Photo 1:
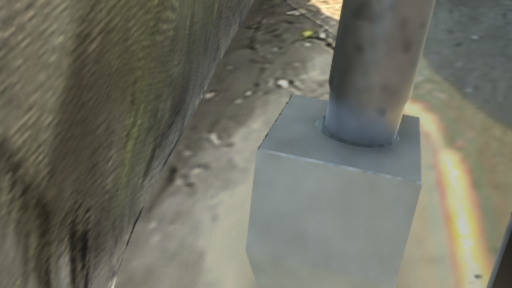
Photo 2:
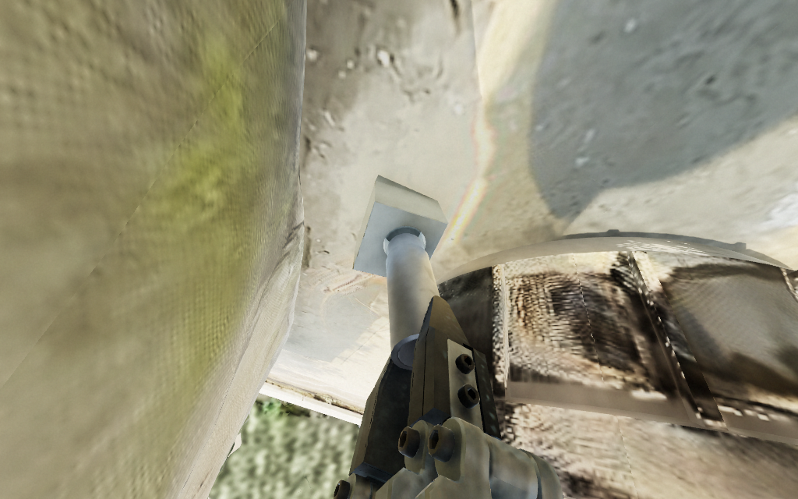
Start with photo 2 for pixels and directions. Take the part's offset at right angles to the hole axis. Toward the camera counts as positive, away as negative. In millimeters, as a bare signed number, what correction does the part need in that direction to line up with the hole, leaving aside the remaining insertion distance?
2.1

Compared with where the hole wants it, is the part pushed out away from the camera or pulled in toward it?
Pushed out
